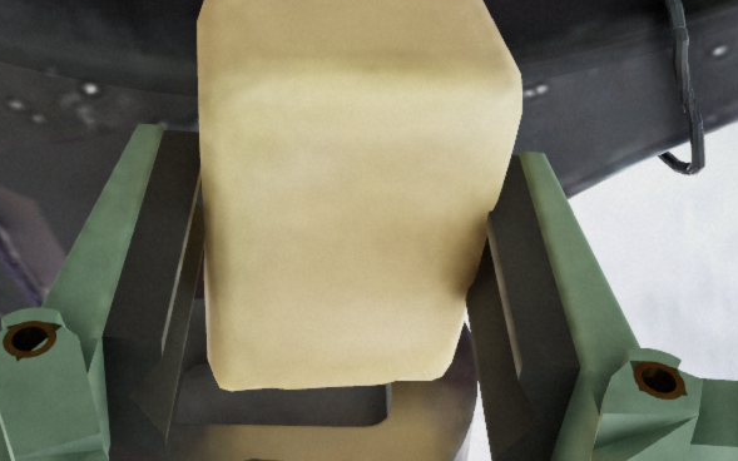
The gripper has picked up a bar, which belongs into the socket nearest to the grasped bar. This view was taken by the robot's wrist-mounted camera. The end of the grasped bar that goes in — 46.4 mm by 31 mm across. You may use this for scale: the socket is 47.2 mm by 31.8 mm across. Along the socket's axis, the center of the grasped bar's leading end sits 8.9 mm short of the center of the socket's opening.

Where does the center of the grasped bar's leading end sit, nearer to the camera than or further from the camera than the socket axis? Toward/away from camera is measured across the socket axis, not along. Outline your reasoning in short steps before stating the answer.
Leading end at (323, 333), socket at (275, 358)
Gap along the axis ≈ 8.9 mm
Pushed straight in, it lands at (324, 360)
Its miss has a component of 5.6 px nearer to the camera
Scale that way ≈ 3.97 px/mm
Offset = 5.6 / 3.97 = 1.4 mm
So: Nearer

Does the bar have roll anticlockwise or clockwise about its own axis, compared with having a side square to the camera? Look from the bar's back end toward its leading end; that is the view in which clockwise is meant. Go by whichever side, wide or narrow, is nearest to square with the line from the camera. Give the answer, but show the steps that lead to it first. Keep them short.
Across its leading end, its midline runs from (215, 338) to (428, 327)
Square to the camera, that would run from (217, 318) to (431, 347)
So it's rolled about 13° anticlockwise
So: Anticlockwise

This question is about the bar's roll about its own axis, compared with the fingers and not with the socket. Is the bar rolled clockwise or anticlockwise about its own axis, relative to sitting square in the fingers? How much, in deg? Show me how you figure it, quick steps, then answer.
Across its leading end, its midline runs from (215, 338) to (428, 327)
Square in the fingers, that would run from (216, 325) to (430, 340)
So it's rolled about 8° anticlockwise
So: 8° anticlockwise

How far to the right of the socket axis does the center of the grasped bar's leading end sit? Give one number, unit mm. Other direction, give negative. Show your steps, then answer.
Leading end at (323, 333), socket at (275, 358)
Gap along the axis ≈ 8.9 mm
Pushed straight in, it lands at (324, 360)
Its miss has a component of 49.0 px to the right
Scale that way ≈ 4.89 px/mm
Offset = 49.0 / 4.89 = 10.0 mm
So: +10.0

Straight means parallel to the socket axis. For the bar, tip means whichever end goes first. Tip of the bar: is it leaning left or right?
Left.

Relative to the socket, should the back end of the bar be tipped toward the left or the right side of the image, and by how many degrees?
Toward the left side, 6 degrees

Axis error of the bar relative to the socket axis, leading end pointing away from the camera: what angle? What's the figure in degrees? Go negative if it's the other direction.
+1

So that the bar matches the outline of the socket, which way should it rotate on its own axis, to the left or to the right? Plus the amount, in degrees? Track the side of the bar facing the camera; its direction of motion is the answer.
9° left

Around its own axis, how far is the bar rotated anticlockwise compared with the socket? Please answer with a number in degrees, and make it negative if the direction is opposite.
+9
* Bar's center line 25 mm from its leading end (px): (334, 246)
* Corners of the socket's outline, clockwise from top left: (173, 298), (388, 300), (392, 427), (147, 423)
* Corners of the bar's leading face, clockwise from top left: (213, 284), (415, 276), (443, 384), (218, 397)
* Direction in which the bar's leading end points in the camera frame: [-0.08, 0.75, 0.66]
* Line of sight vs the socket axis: 38°
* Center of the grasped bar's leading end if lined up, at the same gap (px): (273, 330)
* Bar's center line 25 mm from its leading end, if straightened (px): (321, 244)
